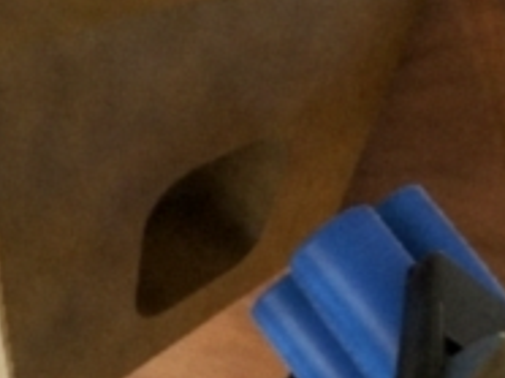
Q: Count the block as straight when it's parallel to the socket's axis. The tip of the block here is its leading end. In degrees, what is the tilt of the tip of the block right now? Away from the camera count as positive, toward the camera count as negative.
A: -5°
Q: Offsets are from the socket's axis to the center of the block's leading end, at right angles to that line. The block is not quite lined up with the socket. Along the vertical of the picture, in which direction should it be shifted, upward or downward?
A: Downward
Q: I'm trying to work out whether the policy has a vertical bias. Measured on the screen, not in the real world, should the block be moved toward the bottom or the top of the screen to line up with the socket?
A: Bottom
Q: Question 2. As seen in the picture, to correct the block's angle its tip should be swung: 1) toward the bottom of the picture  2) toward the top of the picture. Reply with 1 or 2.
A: 1
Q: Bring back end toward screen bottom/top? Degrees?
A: Toward screen top, 13°
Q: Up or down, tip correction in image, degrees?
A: Down 13°
